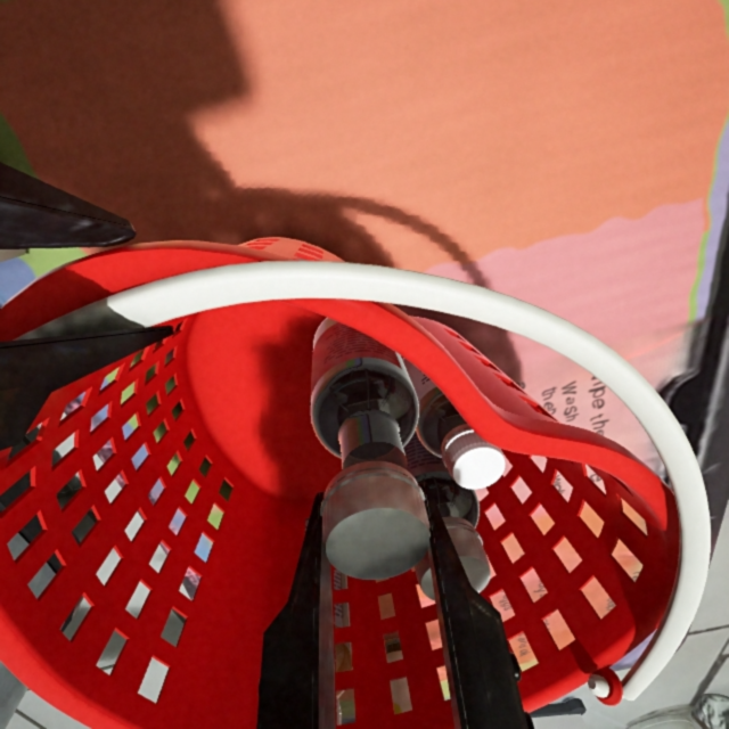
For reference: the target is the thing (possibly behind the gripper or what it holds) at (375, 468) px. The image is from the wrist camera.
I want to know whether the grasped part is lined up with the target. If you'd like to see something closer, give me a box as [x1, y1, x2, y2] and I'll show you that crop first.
[290, 410, 460, 580]
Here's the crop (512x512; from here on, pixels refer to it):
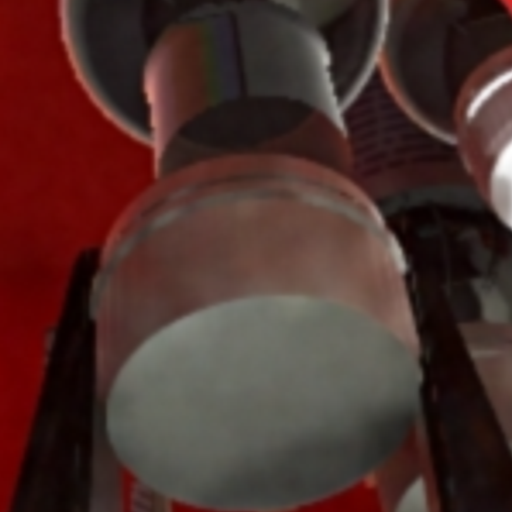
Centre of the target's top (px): (255, 175)
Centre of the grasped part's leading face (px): (245, 263)
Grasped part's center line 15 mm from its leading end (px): (262, 397)
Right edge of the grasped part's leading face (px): (388, 240)
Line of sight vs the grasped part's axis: 46°
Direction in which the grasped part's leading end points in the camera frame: [-0.08, -0.46, 0.89]
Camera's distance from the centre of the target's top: 13.0 cm
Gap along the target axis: 12.2 mm
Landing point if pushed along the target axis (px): (232, 175)
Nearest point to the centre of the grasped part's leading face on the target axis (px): (270, 263)
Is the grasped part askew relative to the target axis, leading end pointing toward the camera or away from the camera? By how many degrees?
0°
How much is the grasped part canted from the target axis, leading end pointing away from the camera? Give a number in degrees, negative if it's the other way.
0
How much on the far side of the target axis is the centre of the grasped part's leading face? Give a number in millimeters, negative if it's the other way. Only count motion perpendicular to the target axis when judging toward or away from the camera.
-0.5
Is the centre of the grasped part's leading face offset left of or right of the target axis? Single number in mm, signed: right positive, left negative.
-2.3
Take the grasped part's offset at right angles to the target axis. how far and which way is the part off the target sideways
2.3 mm left
